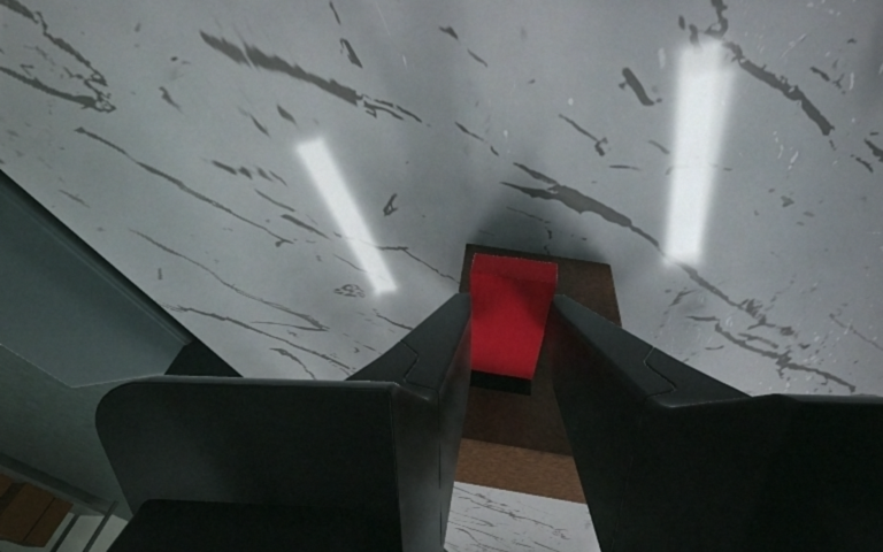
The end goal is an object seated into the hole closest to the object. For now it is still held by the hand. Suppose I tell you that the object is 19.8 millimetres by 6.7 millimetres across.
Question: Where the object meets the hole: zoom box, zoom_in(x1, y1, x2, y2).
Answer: zoom_in(390, 210, 640, 460)
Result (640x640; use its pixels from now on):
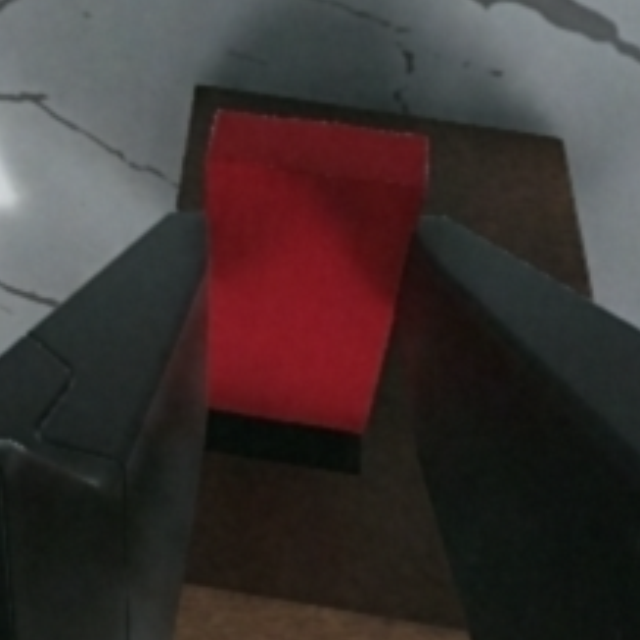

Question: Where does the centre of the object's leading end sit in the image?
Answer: [282, 397]

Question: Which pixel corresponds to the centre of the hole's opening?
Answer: [273, 431]

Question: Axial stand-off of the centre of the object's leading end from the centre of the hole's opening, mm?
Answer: 6.5 mm

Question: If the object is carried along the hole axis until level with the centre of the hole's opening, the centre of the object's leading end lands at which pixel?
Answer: [274, 427]

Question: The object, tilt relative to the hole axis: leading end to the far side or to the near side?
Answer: Far side

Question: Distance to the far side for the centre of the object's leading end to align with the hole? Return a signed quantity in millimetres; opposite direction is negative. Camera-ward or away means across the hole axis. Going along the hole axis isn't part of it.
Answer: -0.6

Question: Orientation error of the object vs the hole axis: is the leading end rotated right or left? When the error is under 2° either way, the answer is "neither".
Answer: Right

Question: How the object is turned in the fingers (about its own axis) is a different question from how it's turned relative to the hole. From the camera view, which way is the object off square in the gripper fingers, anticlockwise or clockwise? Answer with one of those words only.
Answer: clockwise

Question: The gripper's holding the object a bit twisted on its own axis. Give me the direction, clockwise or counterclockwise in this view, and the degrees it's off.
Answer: Clockwise, 8.6°

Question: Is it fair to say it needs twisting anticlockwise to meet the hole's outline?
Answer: Yes

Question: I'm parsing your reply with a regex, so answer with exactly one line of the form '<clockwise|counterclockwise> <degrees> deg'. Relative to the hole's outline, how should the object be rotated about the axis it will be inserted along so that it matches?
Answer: counterclockwise 3.4 deg
